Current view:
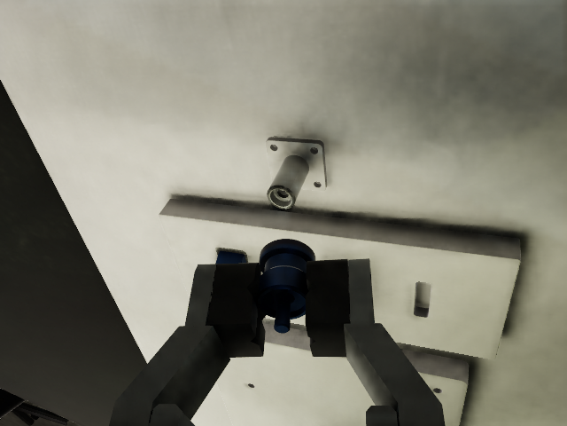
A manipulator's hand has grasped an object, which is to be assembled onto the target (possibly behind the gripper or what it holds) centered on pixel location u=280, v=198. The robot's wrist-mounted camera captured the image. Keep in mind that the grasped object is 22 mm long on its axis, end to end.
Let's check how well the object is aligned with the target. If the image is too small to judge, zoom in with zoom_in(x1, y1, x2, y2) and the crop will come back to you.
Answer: zoom_in(190, 140, 390, 340)
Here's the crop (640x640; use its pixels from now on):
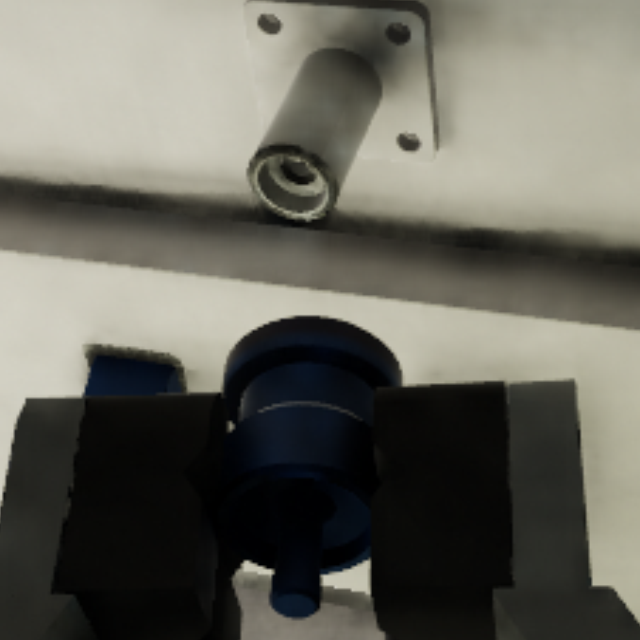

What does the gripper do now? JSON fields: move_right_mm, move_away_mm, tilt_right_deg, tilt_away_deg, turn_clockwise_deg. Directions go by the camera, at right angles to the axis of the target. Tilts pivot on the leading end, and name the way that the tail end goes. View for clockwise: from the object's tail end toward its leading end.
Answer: {"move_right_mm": -8.2, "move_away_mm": -0.1, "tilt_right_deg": -13, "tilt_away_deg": 4, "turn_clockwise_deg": 0}

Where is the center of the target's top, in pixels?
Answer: (291, 185)

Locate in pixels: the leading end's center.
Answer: (313, 375)

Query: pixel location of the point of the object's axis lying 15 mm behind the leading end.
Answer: (301, 527)

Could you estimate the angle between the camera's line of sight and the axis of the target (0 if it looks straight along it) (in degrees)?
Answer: 44°

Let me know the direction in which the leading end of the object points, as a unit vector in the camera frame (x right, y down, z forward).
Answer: [0.07, -0.67, 0.74]

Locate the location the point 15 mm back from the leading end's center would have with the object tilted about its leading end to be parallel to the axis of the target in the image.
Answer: (253, 520)

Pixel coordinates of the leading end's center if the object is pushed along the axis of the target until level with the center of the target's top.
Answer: (376, 224)
